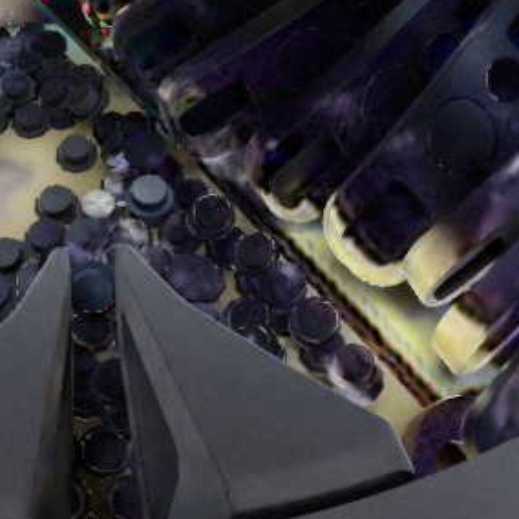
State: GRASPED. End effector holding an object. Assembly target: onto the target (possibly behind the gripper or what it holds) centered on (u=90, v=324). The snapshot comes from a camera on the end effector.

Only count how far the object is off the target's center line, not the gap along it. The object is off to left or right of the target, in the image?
Right
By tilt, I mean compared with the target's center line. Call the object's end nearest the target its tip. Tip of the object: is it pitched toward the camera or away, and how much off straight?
Away, 37°
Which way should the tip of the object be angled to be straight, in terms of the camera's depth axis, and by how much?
Toward the camera, 37°
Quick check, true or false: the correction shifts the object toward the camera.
True
